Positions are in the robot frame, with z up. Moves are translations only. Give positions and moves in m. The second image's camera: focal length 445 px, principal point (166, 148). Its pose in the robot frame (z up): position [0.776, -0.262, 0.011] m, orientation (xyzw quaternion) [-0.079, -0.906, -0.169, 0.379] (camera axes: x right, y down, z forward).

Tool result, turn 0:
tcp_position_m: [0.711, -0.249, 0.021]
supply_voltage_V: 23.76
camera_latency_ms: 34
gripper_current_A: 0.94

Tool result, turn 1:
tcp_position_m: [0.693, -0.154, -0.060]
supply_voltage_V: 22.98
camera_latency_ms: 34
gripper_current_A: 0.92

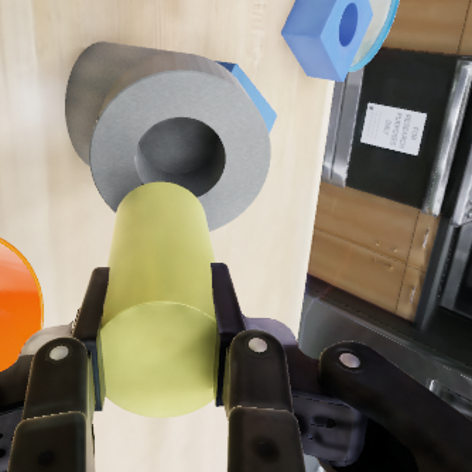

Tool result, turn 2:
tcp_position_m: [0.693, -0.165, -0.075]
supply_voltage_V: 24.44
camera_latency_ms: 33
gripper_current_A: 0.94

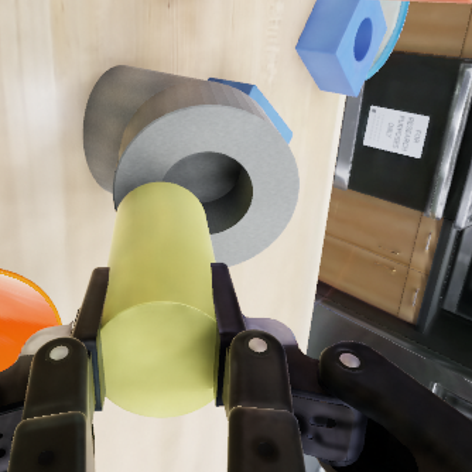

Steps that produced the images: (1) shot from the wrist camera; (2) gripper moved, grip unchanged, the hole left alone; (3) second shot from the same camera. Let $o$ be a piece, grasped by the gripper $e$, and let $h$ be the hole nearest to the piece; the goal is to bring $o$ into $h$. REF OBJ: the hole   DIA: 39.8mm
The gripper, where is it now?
[0.693, -0.165, -0.075]

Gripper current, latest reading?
0.94 A

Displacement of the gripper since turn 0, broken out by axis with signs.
[-0.018, 0.084, -0.096]

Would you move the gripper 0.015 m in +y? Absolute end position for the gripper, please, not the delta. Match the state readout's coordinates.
[0.693, -0.150, -0.075]
